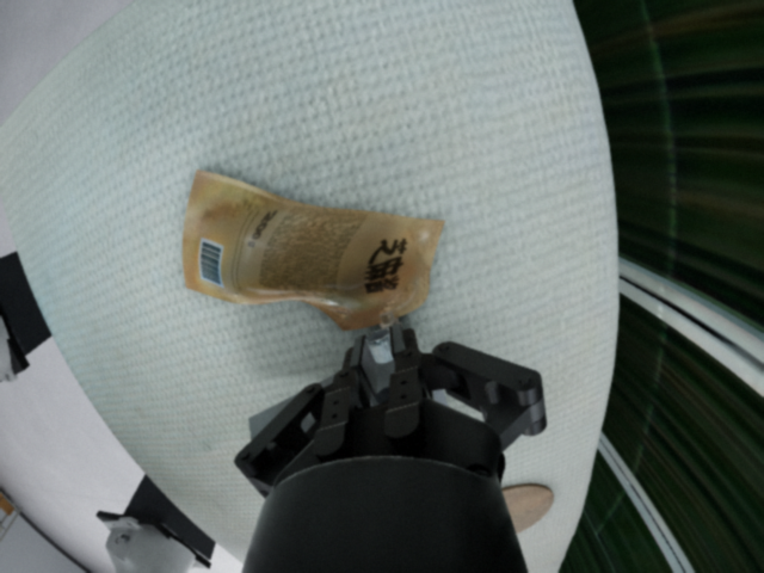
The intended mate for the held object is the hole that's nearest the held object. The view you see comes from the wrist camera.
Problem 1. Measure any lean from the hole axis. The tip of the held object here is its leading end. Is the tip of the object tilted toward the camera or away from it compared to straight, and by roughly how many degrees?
Toward the camera, 7°

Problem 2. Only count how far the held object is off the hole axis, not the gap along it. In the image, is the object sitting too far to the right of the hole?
Yes

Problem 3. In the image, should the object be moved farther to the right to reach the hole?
No

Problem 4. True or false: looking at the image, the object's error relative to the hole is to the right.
True
